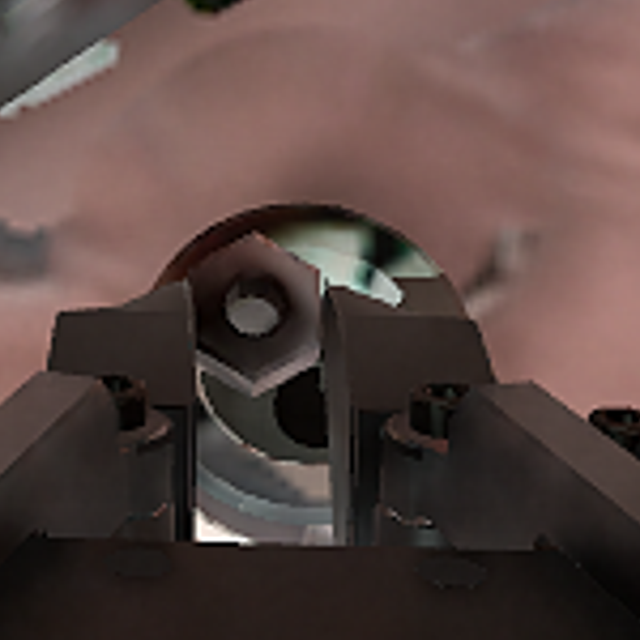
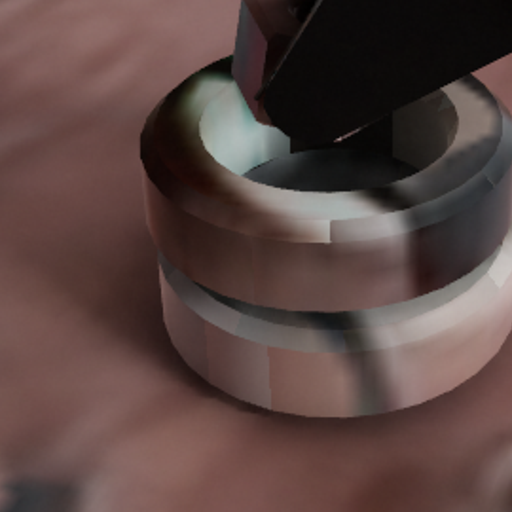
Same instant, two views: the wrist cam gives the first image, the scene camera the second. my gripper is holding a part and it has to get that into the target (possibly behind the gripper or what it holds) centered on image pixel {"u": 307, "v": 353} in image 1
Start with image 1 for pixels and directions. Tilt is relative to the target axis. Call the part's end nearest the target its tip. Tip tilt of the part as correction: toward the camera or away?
As correction, the tip should be tilted 10° toward the camera.
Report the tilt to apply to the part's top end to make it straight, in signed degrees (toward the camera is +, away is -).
-10°
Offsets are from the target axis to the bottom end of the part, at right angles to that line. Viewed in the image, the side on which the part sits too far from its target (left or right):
Left
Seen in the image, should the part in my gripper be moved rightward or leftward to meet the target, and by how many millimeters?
Rightward, 6.3 mm
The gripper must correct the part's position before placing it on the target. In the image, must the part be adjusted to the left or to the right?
To the right
